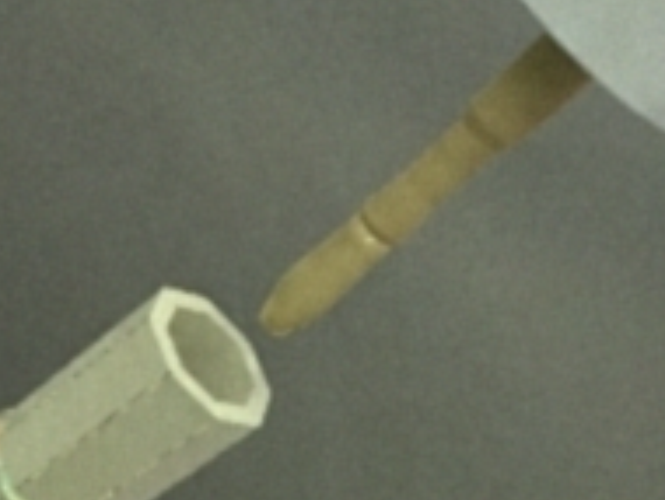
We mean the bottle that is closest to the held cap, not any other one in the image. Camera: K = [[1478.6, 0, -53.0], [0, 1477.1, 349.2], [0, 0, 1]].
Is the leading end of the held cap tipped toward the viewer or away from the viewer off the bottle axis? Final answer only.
toward
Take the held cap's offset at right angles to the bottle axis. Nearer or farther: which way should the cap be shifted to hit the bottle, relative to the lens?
Nearer
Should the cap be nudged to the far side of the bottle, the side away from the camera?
No
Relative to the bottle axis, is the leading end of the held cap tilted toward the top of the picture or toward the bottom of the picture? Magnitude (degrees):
5° down
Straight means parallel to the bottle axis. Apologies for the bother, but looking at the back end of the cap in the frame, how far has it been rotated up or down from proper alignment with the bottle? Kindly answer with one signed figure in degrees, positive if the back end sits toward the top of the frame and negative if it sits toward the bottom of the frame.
+5°
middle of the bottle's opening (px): (211, 356)
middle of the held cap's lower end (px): (269, 323)
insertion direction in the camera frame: [-0.61, 0.53, 0.59]
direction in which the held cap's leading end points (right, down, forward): [-0.58, 0.62, 0.53]
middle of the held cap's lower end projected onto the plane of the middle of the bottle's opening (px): (248, 339)
